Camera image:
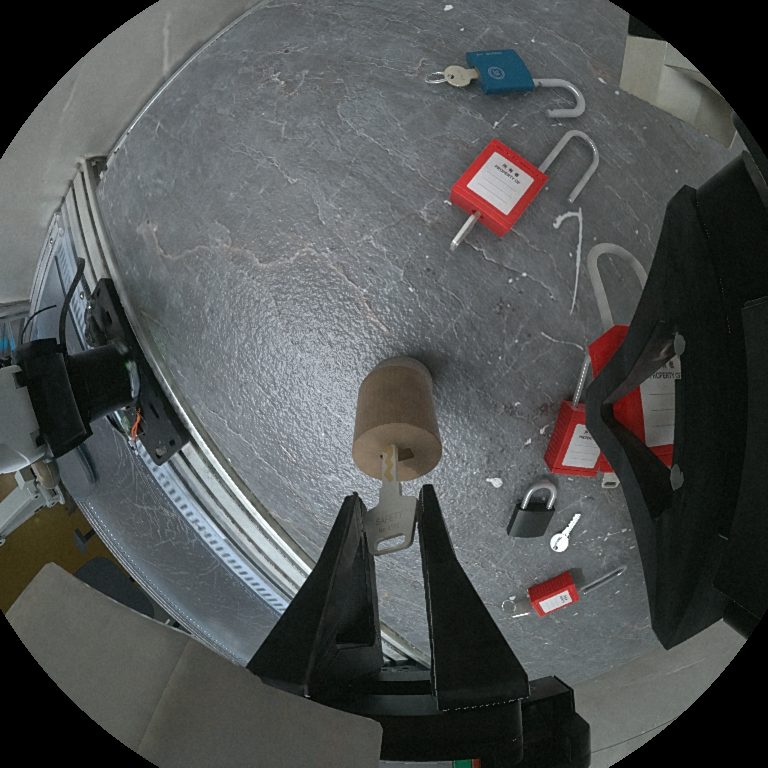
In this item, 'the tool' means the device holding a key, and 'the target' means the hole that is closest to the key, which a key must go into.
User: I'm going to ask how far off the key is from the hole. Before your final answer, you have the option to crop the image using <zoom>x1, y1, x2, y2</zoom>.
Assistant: <zoom>340, 390, 450, 500</zoom>
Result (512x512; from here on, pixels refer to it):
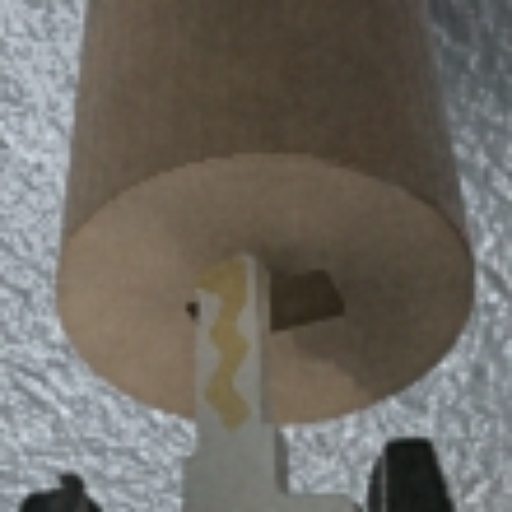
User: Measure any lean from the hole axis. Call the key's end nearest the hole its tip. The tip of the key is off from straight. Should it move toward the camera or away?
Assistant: toward
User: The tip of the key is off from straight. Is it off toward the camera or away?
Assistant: away
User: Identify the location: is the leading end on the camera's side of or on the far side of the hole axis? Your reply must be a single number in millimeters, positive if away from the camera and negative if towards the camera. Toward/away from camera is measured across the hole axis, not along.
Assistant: -7
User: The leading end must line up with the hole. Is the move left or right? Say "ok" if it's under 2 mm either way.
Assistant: right
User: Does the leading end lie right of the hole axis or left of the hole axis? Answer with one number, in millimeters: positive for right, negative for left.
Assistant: -3
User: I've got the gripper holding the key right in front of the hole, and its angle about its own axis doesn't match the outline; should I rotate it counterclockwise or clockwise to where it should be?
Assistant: Rotate it 11° clockwise.
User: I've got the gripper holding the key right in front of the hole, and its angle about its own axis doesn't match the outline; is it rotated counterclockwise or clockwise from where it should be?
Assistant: It's rotated 11° counterclockwise from where it should be.
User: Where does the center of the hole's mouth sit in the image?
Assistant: [266, 309]
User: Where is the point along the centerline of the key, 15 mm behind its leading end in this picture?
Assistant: [231, 381]
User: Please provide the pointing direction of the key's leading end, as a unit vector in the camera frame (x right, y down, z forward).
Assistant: [0.01, -0.56, 0.83]
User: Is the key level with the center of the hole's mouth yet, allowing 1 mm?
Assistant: yes
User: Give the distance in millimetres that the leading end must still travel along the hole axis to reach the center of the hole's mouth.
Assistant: 0 mm
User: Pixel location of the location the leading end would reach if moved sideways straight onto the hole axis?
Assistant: [266, 310]
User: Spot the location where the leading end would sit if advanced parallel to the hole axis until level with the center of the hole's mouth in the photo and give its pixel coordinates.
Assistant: [230, 264]
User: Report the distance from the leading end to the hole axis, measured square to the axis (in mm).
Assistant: 8
